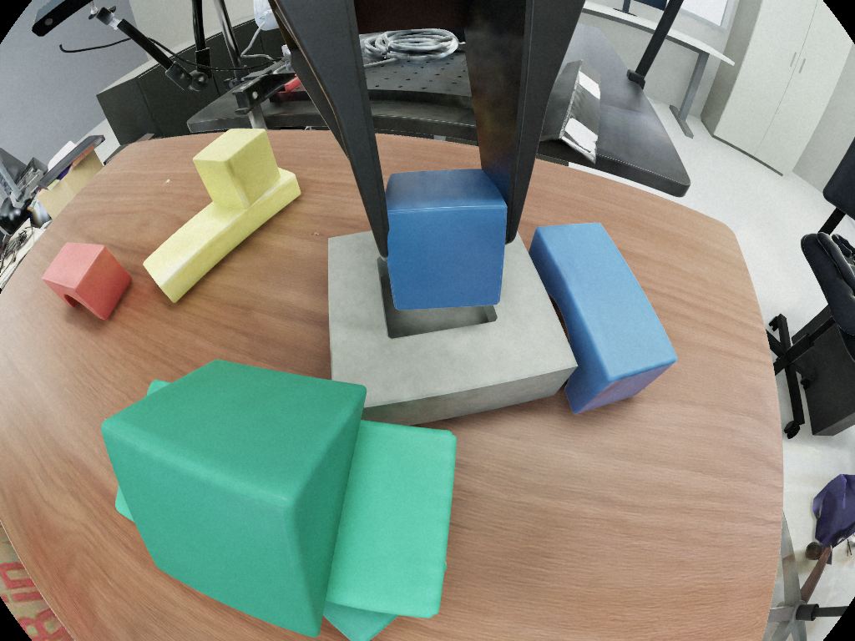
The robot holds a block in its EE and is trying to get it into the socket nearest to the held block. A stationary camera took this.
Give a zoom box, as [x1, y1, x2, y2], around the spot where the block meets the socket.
[350, 170, 580, 400]
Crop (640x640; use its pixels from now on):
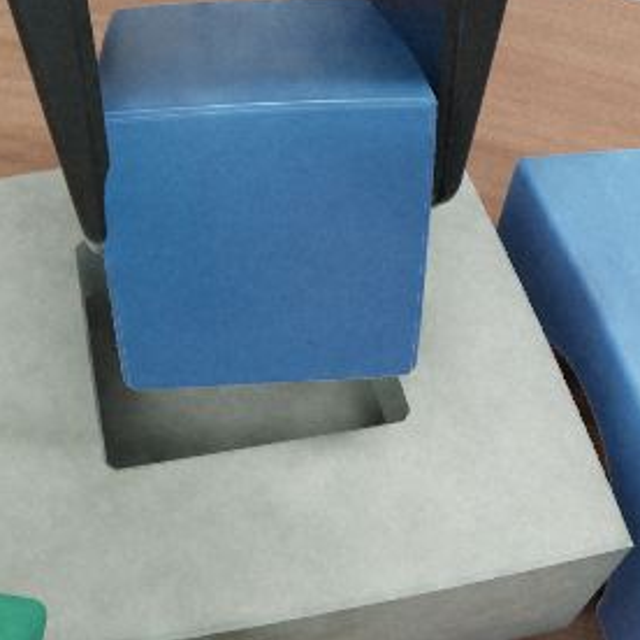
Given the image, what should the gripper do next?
Swing the block's top 3° right and 15° closer to the camera, pivoting on its leading end. Turn it 9° counterclockwise, as seen from its top. Shift the block 3.4 mm left. Then push it straight in.
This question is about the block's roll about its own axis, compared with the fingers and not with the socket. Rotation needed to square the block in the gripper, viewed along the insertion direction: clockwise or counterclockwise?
Counterclockwise
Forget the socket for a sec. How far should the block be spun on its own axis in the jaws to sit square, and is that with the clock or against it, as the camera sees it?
8 degrees against the clock
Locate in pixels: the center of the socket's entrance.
(232, 323)
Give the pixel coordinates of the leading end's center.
(263, 301)
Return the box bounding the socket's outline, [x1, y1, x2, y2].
[73, 203, 413, 471]
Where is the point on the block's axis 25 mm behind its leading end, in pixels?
(255, 85)
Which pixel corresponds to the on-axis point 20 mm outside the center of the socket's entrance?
(231, 195)
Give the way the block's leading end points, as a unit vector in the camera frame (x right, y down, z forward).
[0.06, 0.74, 0.67]
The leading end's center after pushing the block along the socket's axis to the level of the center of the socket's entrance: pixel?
(262, 332)
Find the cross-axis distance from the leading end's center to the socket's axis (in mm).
3.7 mm
